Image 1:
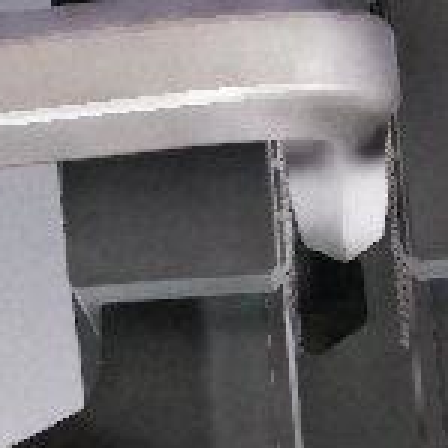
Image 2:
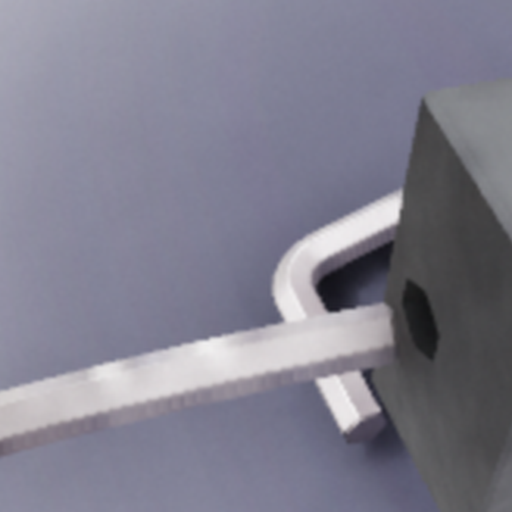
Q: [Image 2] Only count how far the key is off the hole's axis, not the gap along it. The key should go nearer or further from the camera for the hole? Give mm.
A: Nearer, 5.1 mm.
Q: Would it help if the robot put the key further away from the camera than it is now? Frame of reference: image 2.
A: No
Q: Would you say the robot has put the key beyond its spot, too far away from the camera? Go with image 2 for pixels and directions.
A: Yes
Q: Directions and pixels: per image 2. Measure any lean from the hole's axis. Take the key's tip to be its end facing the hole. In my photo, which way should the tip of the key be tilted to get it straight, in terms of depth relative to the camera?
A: Away from the camera
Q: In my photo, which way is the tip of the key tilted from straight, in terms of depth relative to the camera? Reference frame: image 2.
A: Toward the camera
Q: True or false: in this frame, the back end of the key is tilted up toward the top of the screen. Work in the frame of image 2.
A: True
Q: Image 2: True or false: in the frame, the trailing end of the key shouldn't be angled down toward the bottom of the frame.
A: False
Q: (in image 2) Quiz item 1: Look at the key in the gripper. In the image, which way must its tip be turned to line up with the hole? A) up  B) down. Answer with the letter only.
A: A
